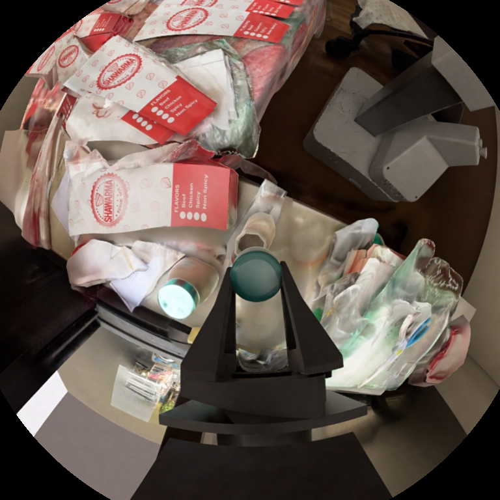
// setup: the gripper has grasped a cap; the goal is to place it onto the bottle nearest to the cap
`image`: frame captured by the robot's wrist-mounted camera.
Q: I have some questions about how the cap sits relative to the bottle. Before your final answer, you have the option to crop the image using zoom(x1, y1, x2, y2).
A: zoom(210, 210, 310, 310)
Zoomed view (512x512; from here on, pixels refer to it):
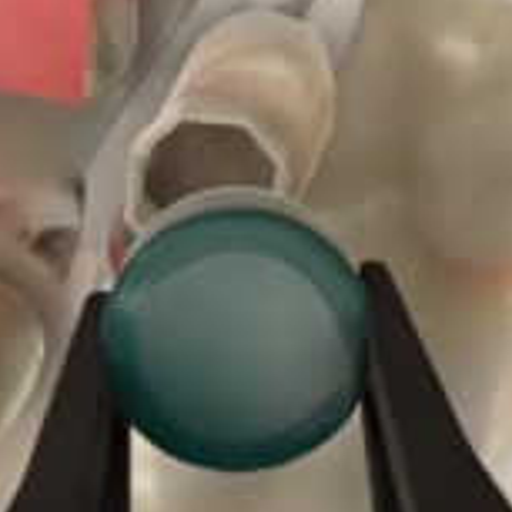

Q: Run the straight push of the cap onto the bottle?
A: Not yet. Swing the cap's rear end 6.0° farther from the camera, pivoting on its leading end. Shift the cap 6 mm left and 9 mm closer to the camera. Then guide it straight on.

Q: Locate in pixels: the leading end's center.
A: (236, 305)

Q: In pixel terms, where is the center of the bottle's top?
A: (206, 194)

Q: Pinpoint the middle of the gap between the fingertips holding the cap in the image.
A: (236, 294)

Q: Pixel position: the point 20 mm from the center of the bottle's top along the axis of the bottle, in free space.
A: (202, 226)

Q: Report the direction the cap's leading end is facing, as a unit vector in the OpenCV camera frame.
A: [0.02, -0.16, 0.99]

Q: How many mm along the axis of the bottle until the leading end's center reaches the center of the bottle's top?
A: Unclear when looking along the axis: roughly 24 to 42 mm. A look from the side would settle it.

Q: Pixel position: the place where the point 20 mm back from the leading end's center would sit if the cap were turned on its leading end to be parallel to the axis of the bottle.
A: (235, 360)

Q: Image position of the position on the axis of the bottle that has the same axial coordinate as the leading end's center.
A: (199, 245)

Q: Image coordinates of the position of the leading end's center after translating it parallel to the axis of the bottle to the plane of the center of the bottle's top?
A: (237, 246)
